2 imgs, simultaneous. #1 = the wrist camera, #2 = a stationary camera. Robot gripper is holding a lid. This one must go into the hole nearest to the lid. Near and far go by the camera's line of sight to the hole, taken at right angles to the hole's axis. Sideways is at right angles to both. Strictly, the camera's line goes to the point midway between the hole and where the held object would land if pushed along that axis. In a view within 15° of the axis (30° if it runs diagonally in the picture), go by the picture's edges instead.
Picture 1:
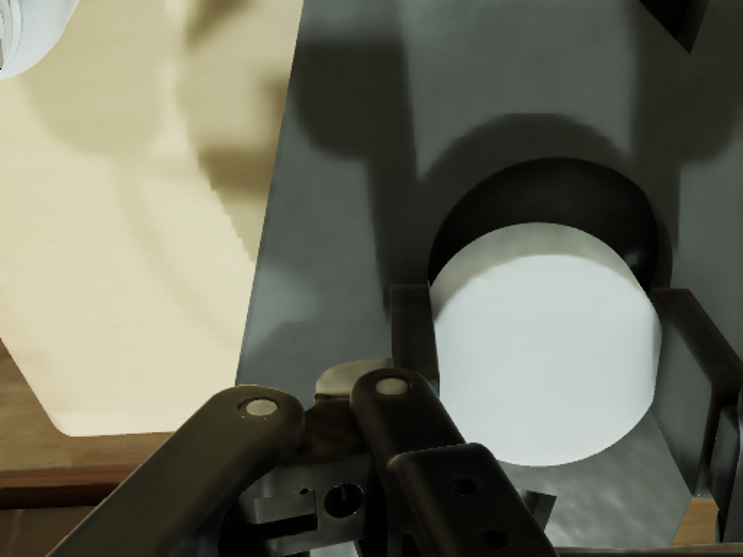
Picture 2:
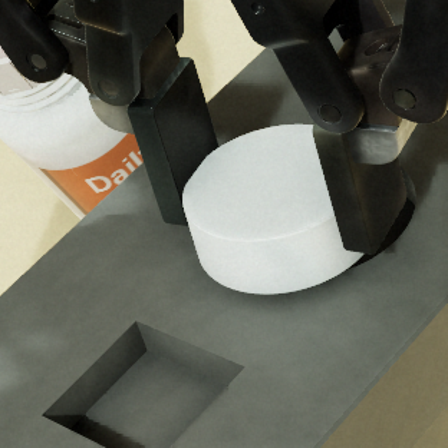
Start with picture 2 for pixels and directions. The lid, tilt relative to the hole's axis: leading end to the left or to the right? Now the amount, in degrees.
0°
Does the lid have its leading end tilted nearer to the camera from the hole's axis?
Yes
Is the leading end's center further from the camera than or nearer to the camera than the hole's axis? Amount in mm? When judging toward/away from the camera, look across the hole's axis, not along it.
Nearer, 7.1 mm
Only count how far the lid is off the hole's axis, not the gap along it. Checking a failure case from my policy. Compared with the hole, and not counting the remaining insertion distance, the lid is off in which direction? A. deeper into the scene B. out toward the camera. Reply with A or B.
B
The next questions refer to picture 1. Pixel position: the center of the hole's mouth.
(549, 275)
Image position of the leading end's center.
(531, 327)
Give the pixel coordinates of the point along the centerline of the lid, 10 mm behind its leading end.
(538, 349)
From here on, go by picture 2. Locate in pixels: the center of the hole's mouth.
(317, 211)
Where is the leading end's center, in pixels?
(287, 233)
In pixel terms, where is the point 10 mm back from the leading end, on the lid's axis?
(278, 201)
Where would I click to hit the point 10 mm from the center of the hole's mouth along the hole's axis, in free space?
(308, 180)
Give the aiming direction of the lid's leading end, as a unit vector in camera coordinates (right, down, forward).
[0.28, 0.76, 0.58]
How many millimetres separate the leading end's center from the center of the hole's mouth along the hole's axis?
1.6 mm
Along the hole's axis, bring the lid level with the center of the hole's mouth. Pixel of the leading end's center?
(288, 238)
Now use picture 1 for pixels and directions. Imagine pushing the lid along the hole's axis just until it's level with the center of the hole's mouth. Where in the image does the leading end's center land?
(530, 323)
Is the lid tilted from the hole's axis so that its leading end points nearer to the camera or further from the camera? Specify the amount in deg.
Further, 2°
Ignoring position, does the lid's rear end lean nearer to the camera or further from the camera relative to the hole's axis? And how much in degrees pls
Nearer, 2°
